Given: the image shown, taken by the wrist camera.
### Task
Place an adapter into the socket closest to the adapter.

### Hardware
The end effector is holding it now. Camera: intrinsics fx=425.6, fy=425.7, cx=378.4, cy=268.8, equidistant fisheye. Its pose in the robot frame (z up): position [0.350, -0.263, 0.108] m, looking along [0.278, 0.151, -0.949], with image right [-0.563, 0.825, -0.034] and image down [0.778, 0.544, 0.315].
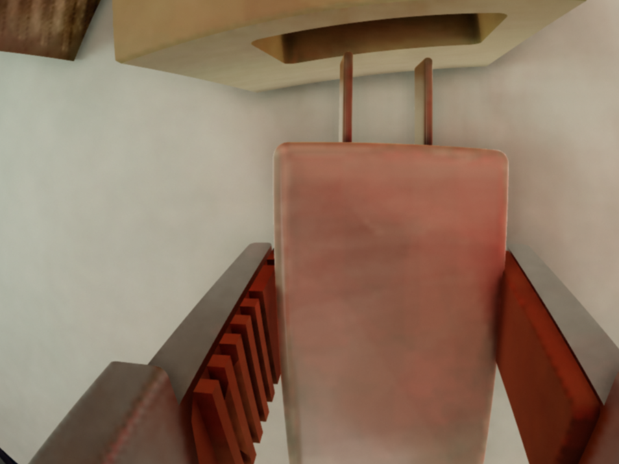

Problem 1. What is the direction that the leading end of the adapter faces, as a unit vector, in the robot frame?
[-0.82, -0.56, -0.14]
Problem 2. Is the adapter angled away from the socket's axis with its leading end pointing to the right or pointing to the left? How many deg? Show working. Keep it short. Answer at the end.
Leading end at (385, 59)
50 mm back along its center line: (382, 360)
If it were straight, that would be at (413, 342)
The difference has a component of 31.4 px to the left
At about 5.61 px/mm, that's 31.4 / 5.61 = 5.6 mm
Its back end leans asin(5.6 / 50) = 6° that way, so its leading end points to the right
Final answer: right, 6°
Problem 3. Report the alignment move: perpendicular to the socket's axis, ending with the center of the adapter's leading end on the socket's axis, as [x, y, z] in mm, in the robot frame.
[0.3, -0.3, 2.9]
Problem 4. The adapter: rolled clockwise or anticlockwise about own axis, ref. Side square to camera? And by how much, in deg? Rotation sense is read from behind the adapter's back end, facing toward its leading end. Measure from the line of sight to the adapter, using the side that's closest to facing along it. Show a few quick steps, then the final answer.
Across its leading end, its midline runs from (341, 56) to (427, 62)
Square to the camera, that would run from (341, 59) to (429, 60)
So it's rolled about 12° clockwise
Final answer: clockwise, 12°
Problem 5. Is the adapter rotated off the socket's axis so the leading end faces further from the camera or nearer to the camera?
further
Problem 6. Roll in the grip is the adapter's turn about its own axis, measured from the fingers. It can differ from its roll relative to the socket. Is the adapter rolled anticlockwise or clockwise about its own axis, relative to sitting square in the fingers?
clockwise
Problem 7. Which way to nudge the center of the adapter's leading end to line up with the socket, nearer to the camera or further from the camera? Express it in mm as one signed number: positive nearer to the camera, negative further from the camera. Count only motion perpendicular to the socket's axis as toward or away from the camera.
+2.9
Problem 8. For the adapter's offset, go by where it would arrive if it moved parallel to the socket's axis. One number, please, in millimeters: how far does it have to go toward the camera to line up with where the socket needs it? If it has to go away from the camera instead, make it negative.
+2.9 mm
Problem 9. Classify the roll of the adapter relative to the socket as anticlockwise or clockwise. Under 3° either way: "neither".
clockwise
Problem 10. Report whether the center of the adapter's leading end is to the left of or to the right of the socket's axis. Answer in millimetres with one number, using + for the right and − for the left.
+0.4
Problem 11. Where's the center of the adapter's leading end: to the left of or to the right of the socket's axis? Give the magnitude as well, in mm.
right, 0.4 mm
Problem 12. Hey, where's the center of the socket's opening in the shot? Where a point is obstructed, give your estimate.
(380, 37)
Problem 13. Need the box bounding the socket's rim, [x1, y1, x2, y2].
[246, 12, 511, 64]
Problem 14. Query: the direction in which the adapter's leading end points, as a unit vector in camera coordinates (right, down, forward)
[0.01, -0.98, -0.18]
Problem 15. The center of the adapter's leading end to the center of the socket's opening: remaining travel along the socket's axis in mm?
3.0 mm
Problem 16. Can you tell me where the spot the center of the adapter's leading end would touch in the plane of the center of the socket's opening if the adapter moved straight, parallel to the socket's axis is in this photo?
(383, 41)
